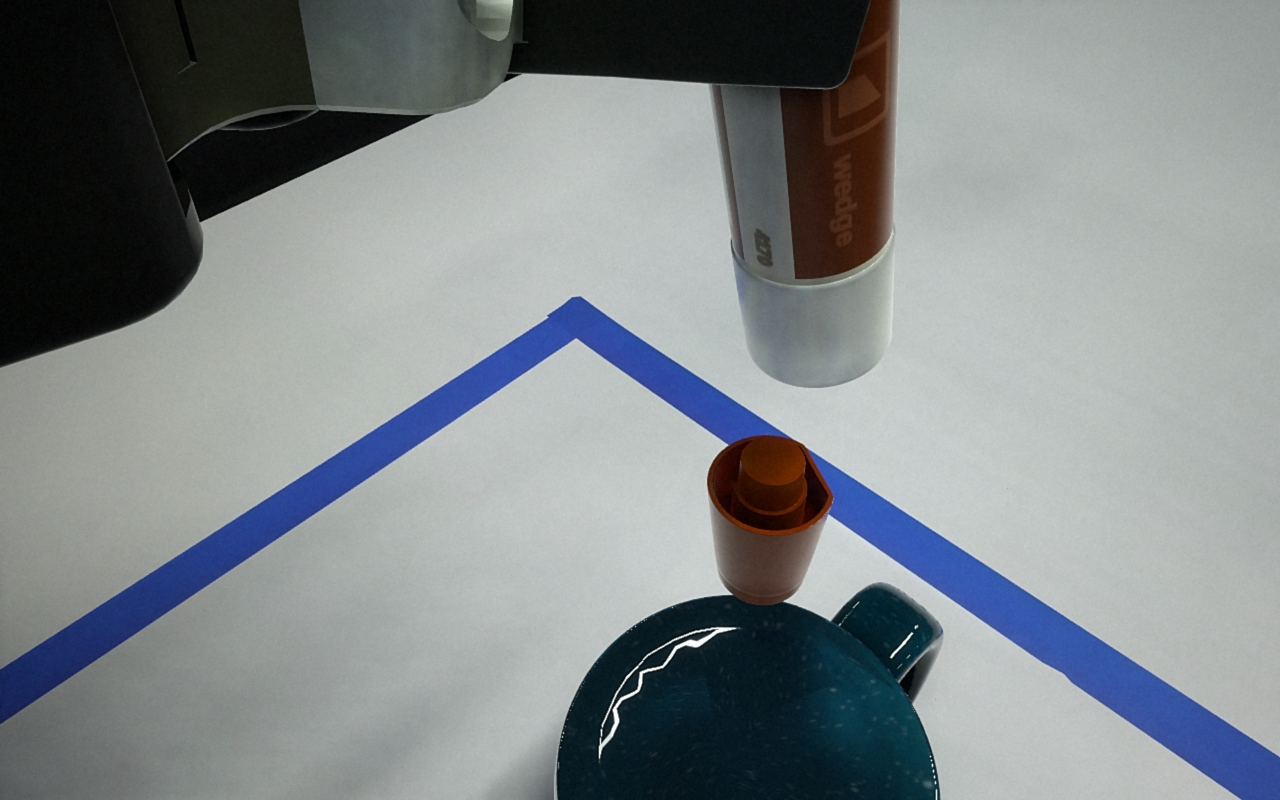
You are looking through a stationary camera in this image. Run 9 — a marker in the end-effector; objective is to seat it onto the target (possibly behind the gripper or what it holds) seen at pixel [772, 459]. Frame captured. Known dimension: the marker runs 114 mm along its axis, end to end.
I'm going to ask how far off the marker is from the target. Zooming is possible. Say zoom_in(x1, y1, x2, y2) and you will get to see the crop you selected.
zoom_in(560, 100, 1050, 590)
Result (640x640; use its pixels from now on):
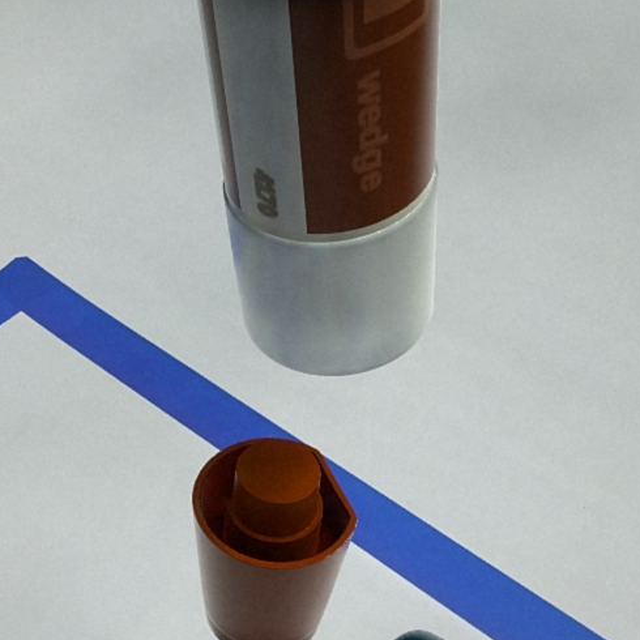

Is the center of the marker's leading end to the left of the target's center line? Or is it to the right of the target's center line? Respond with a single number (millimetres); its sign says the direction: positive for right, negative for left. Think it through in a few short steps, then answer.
Bottom at (335, 306), target at (278, 470)
Gap along the axis ≈ 23.0 mm
Pushed straight on, it lands at (312, 461)
Its miss has a component of 33.0 px right
Scale that way ≈ 9.25 px/mm
Offset = 33.0 / 9.25 = 3.6 mm
Final answer: 3.6

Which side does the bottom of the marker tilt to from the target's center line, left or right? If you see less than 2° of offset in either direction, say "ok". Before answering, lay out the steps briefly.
Bottom at (335, 306)
20 mm back along its center line: (325, 137)
If it were straight, that would be at (363, 125)
The difference has a component of 35.4 px left
At about 12.39 px/mm, that's 35.4 / 12.39 = 2.9 mm
Its tail end leans asin(2.9 / 20) = 8° that way, so its bottom points right
Final answer: Right

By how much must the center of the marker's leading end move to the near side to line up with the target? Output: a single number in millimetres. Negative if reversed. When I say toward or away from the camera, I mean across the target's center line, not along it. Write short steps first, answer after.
Bottom at (335, 306), target at (278, 470)
Gap along the axis ≈ 23.0 mm
Pushed straight on, it lands at (312, 461)
Its miss has a component of 13.3 px to the far side
Scale that way ≈ 6.96 px/mm
Offset = 13.3 / 6.96 = 1.9 mm
Final answer: 1.9

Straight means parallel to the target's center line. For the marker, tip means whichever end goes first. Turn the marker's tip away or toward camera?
toward
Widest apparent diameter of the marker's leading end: 192 px
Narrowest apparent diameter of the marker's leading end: 136 px
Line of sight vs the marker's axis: 44°
